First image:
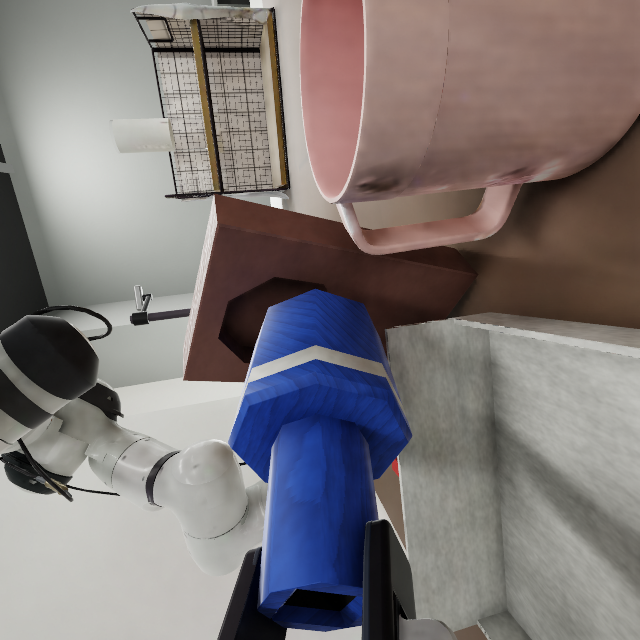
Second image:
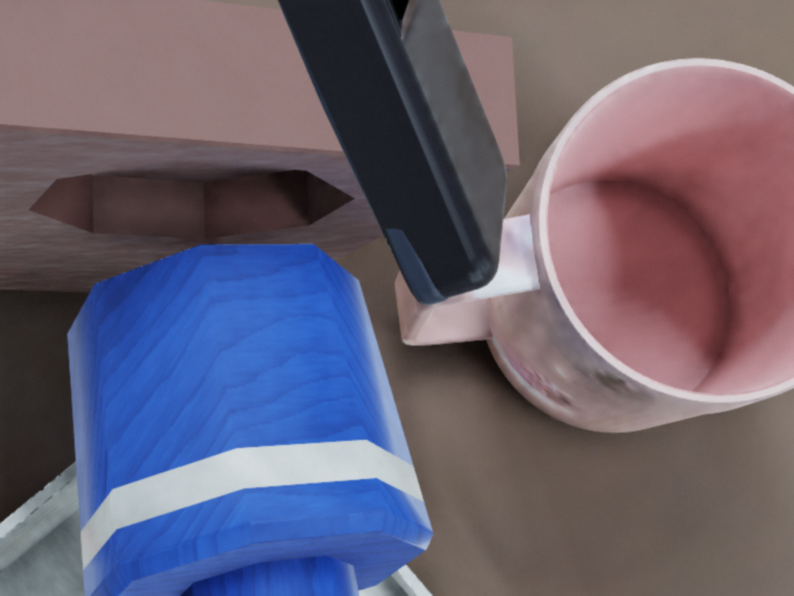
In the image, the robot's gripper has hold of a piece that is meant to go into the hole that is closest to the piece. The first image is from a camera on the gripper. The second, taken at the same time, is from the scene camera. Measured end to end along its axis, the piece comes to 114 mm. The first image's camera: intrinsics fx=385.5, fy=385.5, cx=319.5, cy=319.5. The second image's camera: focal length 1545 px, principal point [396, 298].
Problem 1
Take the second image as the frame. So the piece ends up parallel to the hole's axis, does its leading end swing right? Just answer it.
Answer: Yes
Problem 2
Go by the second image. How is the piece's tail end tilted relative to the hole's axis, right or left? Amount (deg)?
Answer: Right, 7.8°
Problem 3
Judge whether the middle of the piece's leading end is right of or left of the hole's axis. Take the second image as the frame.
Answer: Right
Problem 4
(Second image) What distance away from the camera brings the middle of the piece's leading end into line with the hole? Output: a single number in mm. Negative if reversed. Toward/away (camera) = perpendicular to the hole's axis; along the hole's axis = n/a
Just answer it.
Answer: -15.6
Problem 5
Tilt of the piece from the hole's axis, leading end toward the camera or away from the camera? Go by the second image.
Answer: Away
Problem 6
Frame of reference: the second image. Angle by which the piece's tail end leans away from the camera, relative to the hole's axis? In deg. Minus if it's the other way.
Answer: -13.4
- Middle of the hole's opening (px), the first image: [281, 326]
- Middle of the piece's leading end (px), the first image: [318, 341]
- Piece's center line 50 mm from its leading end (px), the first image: [319, 420]
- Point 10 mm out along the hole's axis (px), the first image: [284, 339]
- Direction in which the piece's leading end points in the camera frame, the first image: [-0.02, -0.59, 0.81]
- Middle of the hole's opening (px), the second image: [192, 204]
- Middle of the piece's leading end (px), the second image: [214, 305]
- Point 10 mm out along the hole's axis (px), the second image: [193, 250]
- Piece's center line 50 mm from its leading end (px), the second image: [253, 526]
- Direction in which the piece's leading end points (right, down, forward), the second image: [-0.21, -0.90, 0.38]
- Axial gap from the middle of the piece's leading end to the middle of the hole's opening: 18.9 mm
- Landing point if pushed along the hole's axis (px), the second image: [212, 220]
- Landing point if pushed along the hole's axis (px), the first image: [309, 316]
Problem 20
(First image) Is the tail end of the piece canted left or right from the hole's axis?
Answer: Left
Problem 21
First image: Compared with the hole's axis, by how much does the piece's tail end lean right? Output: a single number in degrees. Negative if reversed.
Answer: -11.4
